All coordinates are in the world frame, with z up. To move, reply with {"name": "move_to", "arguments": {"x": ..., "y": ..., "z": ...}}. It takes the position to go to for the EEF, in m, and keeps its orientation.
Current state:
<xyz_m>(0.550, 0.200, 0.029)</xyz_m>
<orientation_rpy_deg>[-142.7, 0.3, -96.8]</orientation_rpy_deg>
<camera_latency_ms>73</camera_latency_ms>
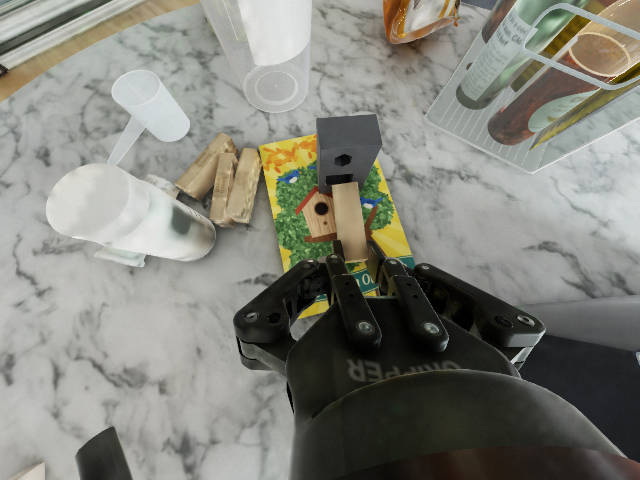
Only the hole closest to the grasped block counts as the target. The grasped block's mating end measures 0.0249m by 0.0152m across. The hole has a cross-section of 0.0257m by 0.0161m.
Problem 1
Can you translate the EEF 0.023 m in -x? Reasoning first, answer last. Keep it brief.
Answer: Now at (0.550, 0.200, 0.029)
Move by (-0.023, 0.000, 0.000)
x: 0.550 - 0.023 = 0.527
y: 0.200 + 0.000 = 0.200
z: 0.029 + 0.000 = 0.029
Answer: {"name": "move_to", "arguments": {"x": 0.527, "y": 0.200, "z": 0.029}}
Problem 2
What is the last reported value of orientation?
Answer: [-142.7, 0.3, -96.8]
